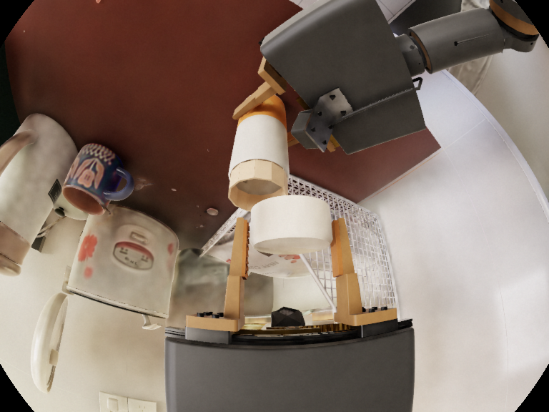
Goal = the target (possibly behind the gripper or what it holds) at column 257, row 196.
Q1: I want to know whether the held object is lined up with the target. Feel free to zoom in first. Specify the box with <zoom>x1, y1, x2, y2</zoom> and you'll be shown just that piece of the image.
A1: <zoom>200, 40, 440, 280</zoom>
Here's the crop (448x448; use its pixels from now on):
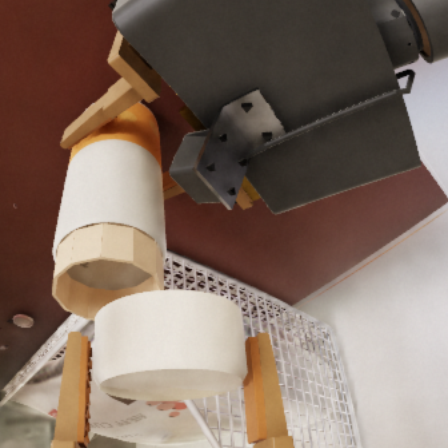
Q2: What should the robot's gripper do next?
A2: Swing the held object's tail end 9° to the near side, pivoting on its leading end. Shift the held object 23.5 mm left and 18.6 mm to the far side. Then guide it straight on.
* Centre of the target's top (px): (107, 293)
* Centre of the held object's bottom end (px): (168, 322)
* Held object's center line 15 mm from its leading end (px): (169, 363)
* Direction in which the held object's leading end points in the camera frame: [-0.01, -0.92, 0.40]
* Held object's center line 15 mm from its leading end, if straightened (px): (170, 361)
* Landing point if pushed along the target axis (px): (166, 266)
